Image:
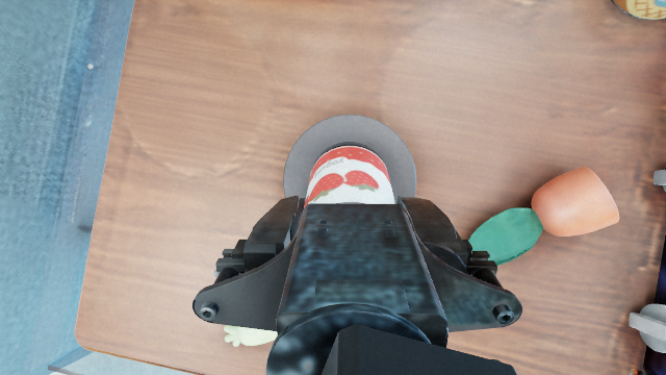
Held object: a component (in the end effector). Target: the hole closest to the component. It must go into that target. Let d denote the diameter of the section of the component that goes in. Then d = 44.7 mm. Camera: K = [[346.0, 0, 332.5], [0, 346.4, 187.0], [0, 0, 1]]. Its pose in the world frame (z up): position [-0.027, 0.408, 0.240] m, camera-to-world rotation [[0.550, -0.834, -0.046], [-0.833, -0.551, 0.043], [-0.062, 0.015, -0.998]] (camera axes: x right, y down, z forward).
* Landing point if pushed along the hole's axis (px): [349, 181]
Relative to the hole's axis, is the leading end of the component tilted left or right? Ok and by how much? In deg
1 degree left
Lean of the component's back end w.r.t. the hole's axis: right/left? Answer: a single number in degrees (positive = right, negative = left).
1
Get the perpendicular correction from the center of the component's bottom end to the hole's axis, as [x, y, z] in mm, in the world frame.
[-0.1, 0.4, 0.0]
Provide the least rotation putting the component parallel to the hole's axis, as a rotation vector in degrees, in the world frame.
[-17, 23, 0]
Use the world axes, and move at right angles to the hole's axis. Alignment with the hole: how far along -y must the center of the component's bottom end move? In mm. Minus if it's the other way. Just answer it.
-0.4
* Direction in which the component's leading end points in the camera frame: [0.03, -0.49, 0.87]
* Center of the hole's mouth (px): [349, 181]
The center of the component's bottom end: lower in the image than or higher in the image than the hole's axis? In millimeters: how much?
0.1 mm lower
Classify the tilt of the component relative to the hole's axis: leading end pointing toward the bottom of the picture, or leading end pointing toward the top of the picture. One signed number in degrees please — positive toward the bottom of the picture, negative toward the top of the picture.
-29
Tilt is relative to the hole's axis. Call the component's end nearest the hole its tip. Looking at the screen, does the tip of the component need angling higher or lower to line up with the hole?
Lower
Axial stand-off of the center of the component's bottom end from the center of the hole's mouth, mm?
Can't tell exactly when looking along the axis: roughly 0 to 21 mm. A side view would settle it.
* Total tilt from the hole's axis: 29 degrees
